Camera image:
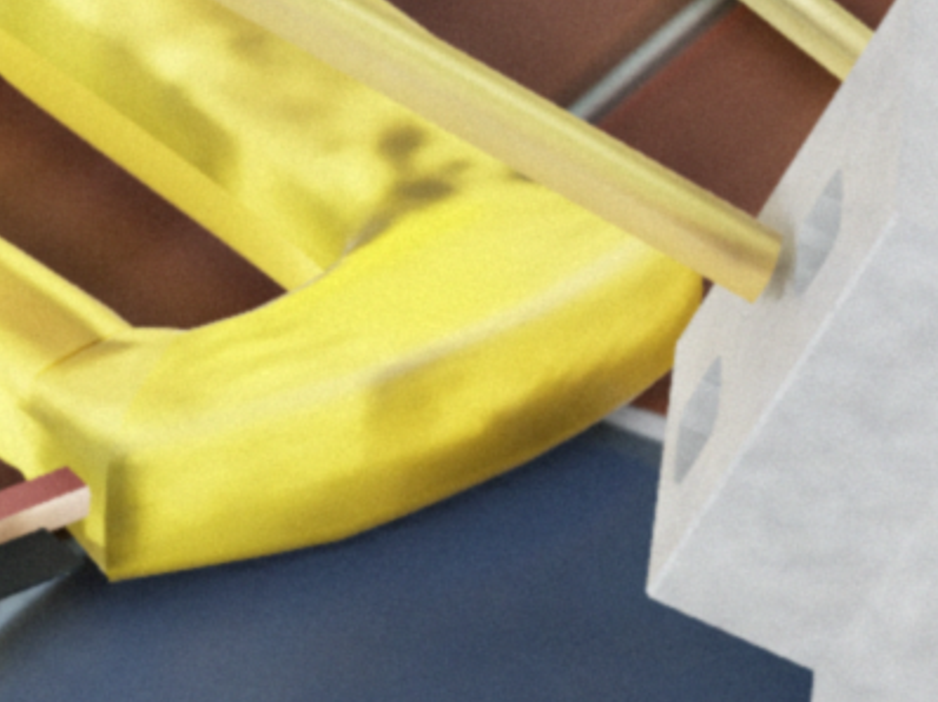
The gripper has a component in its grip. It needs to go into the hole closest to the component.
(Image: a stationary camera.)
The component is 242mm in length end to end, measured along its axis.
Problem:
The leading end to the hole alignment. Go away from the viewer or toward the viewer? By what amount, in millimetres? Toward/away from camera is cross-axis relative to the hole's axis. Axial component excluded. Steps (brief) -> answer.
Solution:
Leading end at (767, 268), hole at (818, 233)
Gap along the axis ≈ 2.1 mm
Pushed straight in, it lands at (786, 277)
Its miss has a component of 11.2 px away from the viewer
Scale that way ≈ 2.22 px/mm
Offset = 11.2 / 2.22 = 5.0 mm
=> toward, 5.0 mm
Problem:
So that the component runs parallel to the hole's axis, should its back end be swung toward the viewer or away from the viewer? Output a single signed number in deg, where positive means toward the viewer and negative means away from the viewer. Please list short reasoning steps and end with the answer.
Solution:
If it were straight, the component would be seen about 77° from end-on
It's seen about 82° from end-on
Its back end leans 82 - 77 = 5° away from the viewer, so its leading end points toward the viewer
=> 5
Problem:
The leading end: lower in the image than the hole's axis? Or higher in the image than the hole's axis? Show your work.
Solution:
Leading end at (767, 268), hole at (818, 233)
Gap along the axis ≈ 2.1 mm
Pushed straight in, it lands at (786, 277)
Its miss has a component of 53.2 px toward the bottom of the picture
Scale that way ≈ 10.02 px/mm
Offset = 53.2 / 10.02 = 5.3 mm
=> lower
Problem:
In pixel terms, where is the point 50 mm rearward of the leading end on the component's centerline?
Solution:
(332, 24)
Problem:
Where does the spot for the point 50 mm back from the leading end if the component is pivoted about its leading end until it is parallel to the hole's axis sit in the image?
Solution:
(318, 62)
